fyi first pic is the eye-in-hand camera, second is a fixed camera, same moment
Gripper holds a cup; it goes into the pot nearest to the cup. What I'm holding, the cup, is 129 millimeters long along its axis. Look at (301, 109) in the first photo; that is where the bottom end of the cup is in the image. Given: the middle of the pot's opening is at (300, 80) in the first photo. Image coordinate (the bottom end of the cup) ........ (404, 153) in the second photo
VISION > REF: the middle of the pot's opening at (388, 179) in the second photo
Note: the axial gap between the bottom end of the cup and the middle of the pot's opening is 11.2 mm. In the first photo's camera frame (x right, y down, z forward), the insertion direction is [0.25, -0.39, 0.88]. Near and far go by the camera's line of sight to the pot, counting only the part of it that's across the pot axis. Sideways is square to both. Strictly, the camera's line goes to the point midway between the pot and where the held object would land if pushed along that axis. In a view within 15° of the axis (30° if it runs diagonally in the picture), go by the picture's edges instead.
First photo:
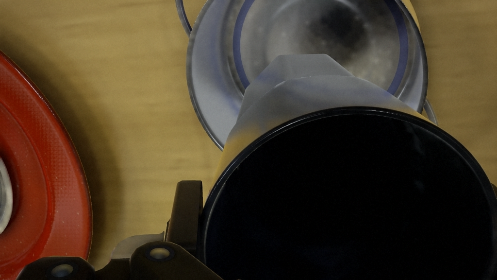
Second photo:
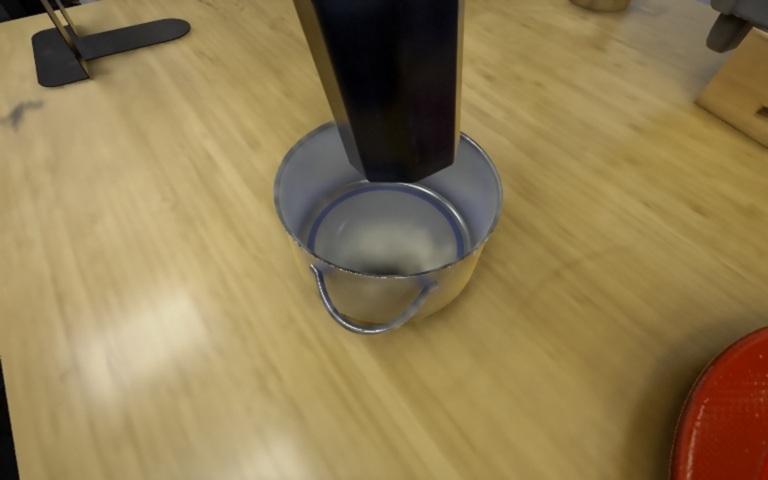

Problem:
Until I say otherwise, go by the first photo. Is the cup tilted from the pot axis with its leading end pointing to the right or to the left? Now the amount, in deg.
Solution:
left, 11°
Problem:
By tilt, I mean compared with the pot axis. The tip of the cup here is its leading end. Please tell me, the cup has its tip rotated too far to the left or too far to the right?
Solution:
Too far to the left.
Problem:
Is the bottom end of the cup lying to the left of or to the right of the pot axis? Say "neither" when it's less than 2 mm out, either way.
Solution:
right
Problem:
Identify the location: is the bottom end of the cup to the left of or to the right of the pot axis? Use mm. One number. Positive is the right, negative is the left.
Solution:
7
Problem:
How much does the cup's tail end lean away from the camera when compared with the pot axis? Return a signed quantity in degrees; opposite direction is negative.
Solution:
-10
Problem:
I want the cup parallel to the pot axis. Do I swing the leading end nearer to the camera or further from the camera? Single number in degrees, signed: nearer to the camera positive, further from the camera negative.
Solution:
10
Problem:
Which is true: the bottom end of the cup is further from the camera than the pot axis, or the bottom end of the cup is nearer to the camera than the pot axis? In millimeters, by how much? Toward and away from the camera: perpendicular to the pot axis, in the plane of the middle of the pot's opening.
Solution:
further, 8 mm
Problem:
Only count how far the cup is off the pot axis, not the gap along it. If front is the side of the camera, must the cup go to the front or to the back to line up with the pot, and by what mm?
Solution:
To the front, 8 mm.
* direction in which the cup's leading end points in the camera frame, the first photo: [0.00, -0.33, 0.94]
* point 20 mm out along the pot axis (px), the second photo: (390, 148)
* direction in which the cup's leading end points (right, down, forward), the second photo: [0.17, 0.72, 0.68]
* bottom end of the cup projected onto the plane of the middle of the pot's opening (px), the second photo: (403, 169)
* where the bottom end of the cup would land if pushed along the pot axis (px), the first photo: (305, 101)
